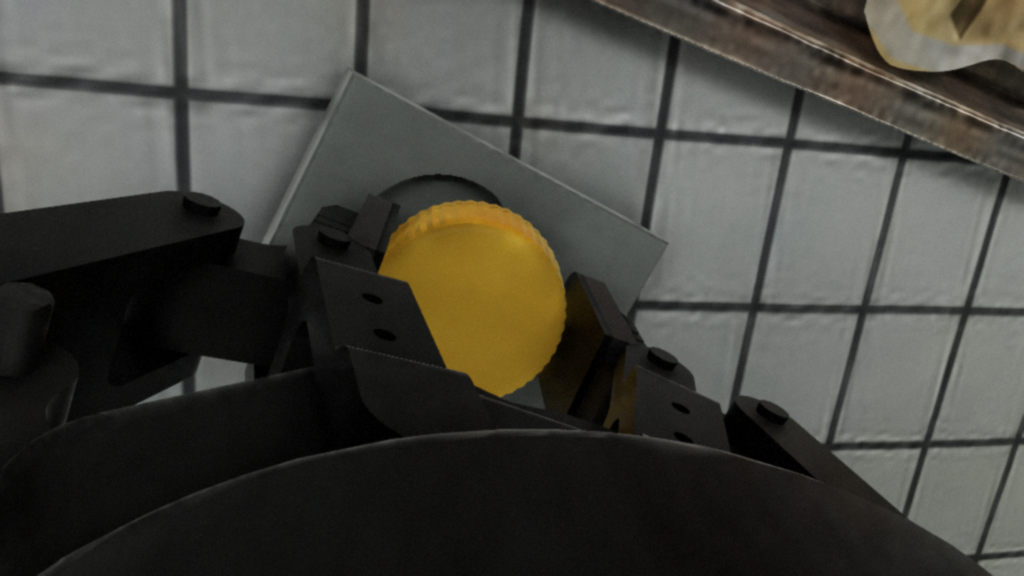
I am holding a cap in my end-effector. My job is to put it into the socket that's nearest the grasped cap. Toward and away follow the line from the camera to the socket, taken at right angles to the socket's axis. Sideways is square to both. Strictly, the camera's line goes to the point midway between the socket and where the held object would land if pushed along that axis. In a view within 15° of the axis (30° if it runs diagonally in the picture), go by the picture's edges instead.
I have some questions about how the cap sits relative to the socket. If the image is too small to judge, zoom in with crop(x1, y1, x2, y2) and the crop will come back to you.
crop(260, 90, 620, 450)
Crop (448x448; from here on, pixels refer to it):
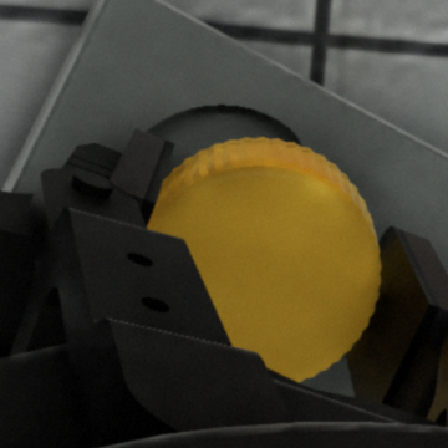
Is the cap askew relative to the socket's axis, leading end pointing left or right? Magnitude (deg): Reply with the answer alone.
9° right
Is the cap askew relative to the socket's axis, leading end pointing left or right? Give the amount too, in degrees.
9° right
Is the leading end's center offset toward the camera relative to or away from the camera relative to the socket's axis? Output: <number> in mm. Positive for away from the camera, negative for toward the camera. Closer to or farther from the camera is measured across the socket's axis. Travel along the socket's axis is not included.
+2.0
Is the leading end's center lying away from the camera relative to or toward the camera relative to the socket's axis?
Away
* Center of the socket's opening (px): (218, 217)
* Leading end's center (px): (257, 252)
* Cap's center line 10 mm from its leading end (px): (258, 273)
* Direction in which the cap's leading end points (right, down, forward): [-0.07, -0.34, 0.94]
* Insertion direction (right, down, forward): [-0.25, -0.33, 0.91]
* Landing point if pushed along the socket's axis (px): (236, 218)
